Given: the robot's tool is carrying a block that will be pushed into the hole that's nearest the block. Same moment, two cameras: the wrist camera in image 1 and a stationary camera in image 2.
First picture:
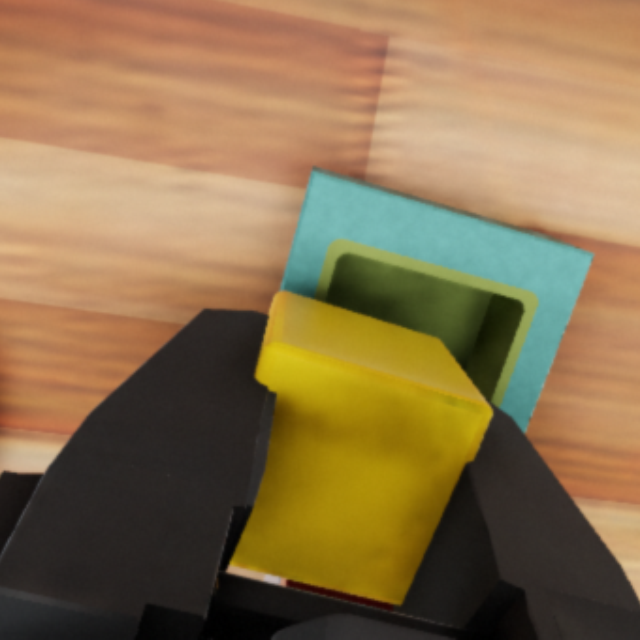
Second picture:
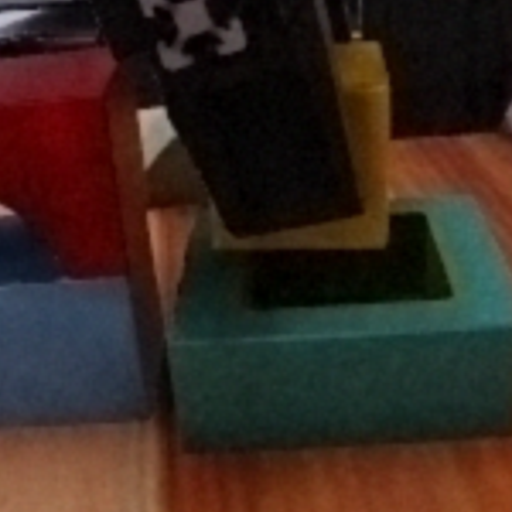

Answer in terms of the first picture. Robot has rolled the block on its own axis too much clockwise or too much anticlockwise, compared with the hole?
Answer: clockwise

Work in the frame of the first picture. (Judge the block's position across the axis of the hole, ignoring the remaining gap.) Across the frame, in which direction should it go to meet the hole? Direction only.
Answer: right
